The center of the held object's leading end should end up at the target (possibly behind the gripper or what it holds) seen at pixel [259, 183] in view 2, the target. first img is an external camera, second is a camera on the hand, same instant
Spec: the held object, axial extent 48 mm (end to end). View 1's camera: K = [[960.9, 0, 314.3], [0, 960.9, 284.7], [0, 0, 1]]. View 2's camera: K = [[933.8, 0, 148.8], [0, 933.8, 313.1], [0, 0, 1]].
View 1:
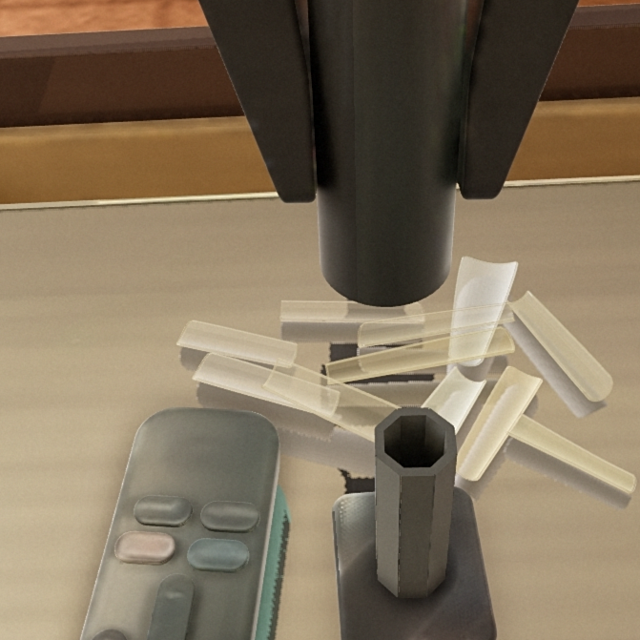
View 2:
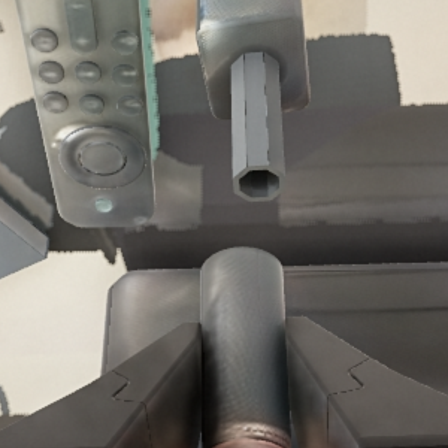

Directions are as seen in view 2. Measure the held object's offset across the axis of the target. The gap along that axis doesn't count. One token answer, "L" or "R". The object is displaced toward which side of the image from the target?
L

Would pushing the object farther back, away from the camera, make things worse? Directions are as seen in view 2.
No
